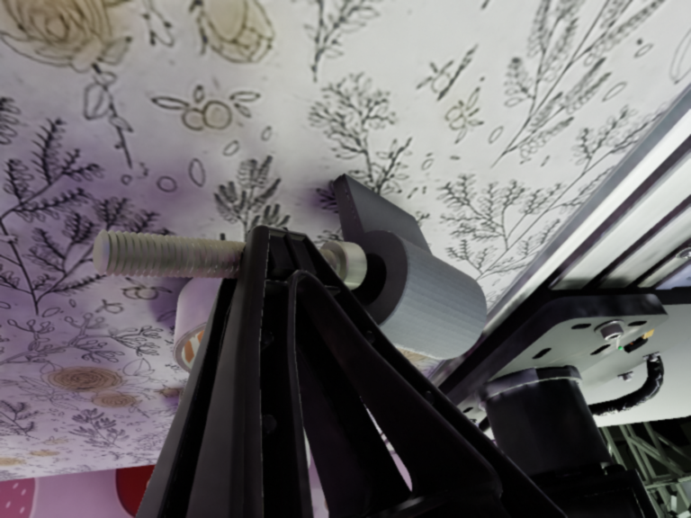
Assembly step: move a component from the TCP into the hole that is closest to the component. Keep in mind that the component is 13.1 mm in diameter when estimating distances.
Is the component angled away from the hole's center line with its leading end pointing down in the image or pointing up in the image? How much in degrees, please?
14 degrees up
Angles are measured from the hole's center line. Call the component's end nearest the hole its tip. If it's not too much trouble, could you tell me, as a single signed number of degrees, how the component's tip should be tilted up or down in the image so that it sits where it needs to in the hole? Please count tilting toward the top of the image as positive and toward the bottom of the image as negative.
-14°
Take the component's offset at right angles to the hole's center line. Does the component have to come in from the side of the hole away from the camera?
Yes
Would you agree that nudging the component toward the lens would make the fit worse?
No
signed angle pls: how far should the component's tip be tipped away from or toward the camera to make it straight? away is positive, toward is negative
-7°
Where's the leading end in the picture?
[351, 266]
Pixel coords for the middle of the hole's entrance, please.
[364, 279]
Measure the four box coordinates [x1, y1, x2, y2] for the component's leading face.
[334, 242, 368, 289]
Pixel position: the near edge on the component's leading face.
[368, 272]
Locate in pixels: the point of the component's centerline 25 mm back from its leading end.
[277, 262]
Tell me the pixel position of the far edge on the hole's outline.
[348, 272]
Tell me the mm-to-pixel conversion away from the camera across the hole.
2.4
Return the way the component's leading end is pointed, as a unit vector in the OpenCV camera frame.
[0.71, 0.05, 0.70]
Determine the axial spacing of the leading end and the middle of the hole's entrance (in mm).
4
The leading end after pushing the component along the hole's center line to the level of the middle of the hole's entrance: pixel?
[362, 271]
